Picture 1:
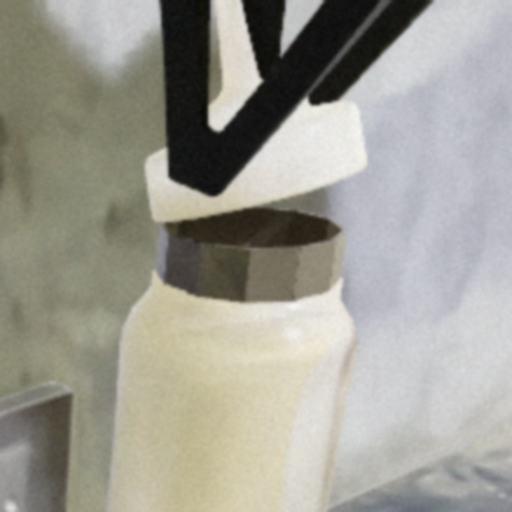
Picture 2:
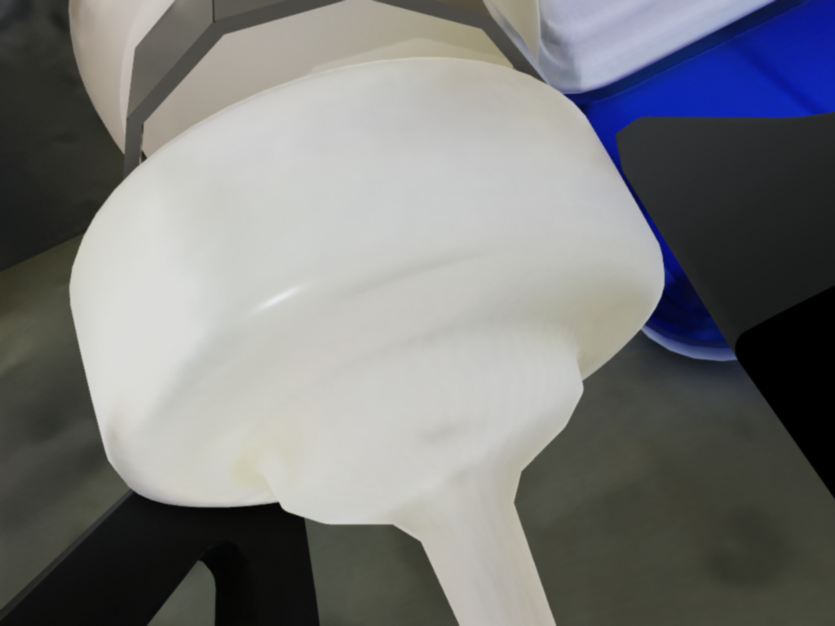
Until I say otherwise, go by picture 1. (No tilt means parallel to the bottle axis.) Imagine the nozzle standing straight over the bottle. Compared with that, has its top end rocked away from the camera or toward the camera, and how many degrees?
Away from the camera, 6 degrees.
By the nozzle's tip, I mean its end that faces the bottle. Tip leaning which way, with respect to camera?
Toward the camera.
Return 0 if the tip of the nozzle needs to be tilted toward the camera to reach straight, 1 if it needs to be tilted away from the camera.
1
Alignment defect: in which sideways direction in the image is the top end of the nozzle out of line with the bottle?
Left
